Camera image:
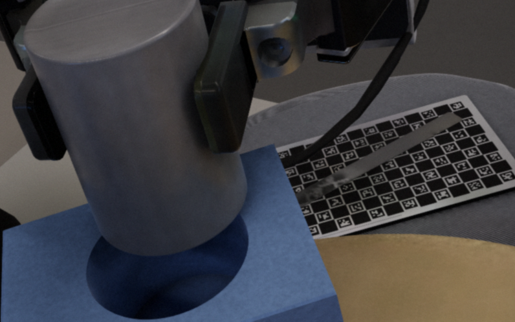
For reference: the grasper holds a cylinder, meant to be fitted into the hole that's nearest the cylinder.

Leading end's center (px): (171, 200)
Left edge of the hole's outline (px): (86, 284)
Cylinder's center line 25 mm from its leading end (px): (148, 130)
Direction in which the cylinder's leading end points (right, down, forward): [0.23, 0.79, 0.57]
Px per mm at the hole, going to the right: 3.8
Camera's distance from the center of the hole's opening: 23.7 cm
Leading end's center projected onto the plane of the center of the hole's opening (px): (173, 205)
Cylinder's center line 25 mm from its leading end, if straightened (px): (145, 130)

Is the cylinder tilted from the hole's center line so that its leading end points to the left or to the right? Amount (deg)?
1° left

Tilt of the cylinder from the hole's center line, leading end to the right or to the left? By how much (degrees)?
1° left

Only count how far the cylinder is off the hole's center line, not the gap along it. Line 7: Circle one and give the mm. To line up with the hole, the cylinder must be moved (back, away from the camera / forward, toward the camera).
Forward, toward the camera, 17.0 mm

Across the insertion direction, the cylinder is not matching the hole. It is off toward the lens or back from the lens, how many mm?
Back from the lens, 17.0 mm.
